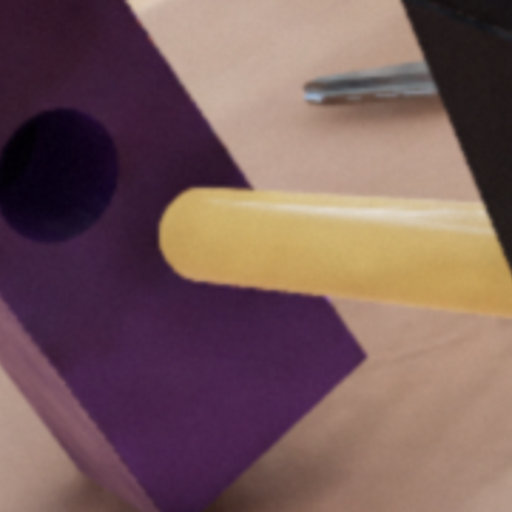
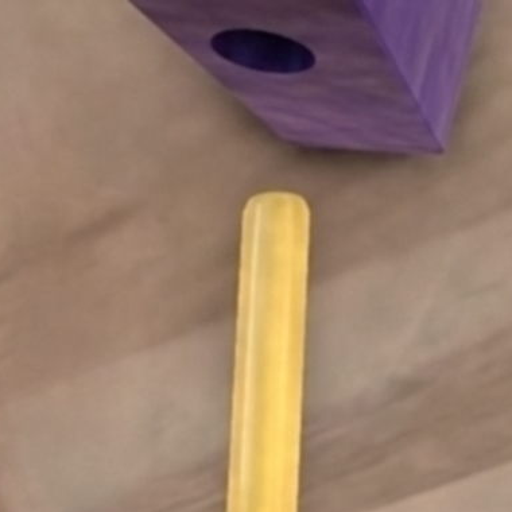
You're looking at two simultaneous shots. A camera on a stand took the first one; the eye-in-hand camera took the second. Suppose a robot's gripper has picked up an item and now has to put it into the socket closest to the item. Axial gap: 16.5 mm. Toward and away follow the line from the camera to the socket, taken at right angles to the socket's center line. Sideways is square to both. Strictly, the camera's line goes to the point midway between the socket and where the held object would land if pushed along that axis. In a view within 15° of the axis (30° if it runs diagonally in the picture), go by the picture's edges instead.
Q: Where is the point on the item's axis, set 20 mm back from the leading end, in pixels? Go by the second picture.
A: [269, 348]
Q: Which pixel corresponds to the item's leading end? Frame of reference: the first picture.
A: [191, 233]
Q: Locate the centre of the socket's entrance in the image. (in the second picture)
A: [262, 52]
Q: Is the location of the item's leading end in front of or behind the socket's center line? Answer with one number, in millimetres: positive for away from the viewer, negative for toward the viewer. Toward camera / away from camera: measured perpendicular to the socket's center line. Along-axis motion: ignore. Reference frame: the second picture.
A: 4
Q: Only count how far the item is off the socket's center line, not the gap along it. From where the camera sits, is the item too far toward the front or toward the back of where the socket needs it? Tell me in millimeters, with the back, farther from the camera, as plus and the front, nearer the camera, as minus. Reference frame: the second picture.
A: +4 mm
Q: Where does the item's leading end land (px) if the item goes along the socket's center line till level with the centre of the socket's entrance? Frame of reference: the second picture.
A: [303, 70]
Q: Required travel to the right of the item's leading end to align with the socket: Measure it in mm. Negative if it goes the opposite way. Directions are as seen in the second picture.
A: -6
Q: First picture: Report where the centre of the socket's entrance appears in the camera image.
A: [56, 175]
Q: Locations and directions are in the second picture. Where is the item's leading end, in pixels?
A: [276, 202]
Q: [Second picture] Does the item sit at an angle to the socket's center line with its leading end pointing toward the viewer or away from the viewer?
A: Away
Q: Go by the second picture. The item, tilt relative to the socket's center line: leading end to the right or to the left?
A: Left
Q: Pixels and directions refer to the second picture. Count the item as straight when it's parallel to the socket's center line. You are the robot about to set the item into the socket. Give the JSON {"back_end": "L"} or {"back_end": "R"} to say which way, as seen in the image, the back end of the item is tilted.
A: {"back_end": "R"}
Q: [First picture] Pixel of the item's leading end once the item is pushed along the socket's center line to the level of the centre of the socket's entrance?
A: [112, 192]
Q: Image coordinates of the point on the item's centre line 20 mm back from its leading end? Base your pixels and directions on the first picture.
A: [315, 244]
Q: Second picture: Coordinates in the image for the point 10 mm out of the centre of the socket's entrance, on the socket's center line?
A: [246, 137]
